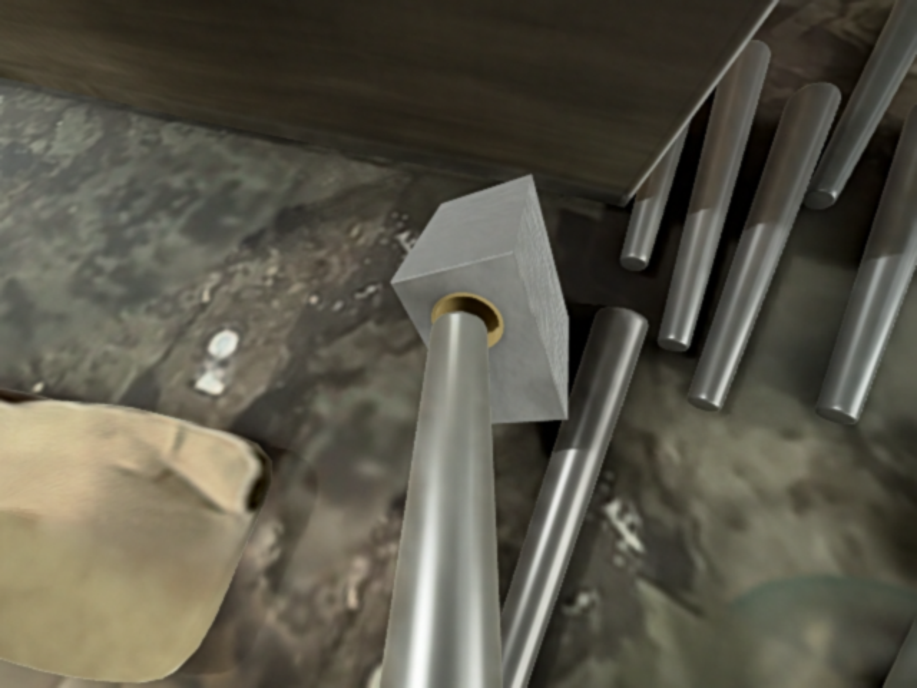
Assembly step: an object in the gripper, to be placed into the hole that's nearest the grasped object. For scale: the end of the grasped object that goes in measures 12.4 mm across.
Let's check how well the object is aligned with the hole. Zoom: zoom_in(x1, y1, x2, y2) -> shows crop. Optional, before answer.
zoom_in(300, 130, 700, 530)
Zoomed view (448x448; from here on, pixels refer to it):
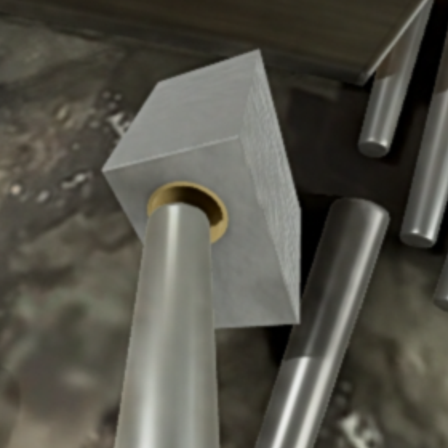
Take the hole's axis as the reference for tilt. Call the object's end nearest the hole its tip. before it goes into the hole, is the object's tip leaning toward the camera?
yes
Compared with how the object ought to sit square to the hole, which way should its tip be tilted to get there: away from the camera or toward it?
Away from the camera
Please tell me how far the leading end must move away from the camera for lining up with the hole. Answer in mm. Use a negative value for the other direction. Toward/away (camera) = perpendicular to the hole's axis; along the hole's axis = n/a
+6
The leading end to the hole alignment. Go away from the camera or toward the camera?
away
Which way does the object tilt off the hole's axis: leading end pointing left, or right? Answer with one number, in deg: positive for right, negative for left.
-12.4
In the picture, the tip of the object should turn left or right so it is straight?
right
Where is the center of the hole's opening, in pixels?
(186, 216)
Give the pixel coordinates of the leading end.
(178, 221)
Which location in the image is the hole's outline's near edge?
(196, 188)
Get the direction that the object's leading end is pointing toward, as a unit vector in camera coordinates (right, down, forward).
[0.04, -0.80, 0.60]
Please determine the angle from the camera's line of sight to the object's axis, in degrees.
50.6 degrees
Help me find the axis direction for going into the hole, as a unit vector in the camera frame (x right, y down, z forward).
[0.22, -0.66, 0.72]
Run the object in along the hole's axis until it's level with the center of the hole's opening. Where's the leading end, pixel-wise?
(189, 189)
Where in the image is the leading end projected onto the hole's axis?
(176, 248)
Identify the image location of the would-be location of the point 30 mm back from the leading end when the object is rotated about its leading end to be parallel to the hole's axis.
(122, 384)
